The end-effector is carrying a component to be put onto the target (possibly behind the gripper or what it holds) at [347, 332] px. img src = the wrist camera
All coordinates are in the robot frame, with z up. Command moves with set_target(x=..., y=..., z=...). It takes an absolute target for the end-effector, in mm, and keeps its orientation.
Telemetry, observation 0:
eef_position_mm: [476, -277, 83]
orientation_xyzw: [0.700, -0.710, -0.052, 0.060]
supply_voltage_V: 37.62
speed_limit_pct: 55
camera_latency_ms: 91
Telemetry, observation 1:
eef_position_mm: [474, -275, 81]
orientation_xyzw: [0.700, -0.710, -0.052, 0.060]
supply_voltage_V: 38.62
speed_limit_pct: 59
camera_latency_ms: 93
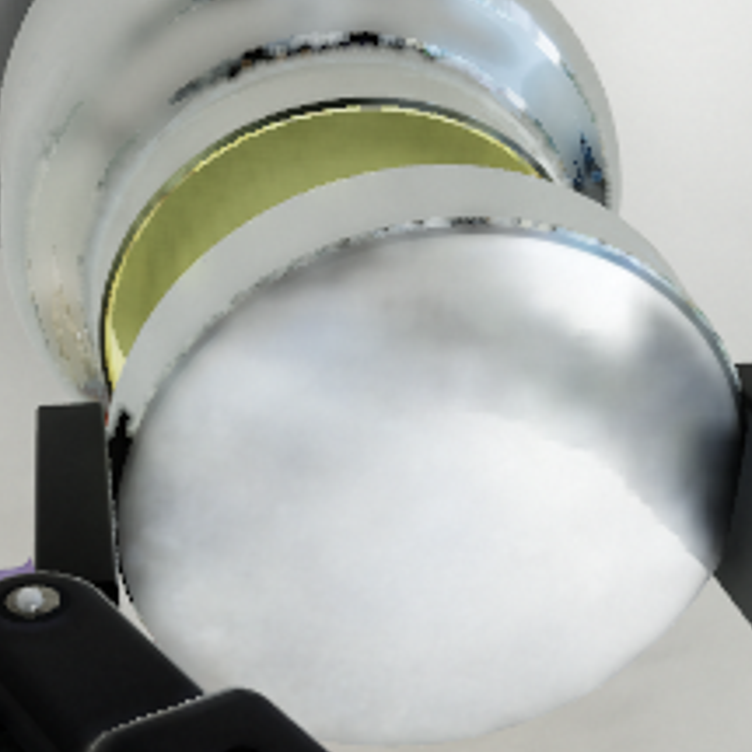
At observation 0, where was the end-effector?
[476, -277, 83]
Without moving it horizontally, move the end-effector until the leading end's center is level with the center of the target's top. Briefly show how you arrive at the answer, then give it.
Now at [474, -275, 81]
Move by [0, 0, -21]
x: 474 + 0 = 474
y: -275 + 0 = -275
z: 81 - 21 = 60
Final answer: set_target(x=474, y=-275, z=60)
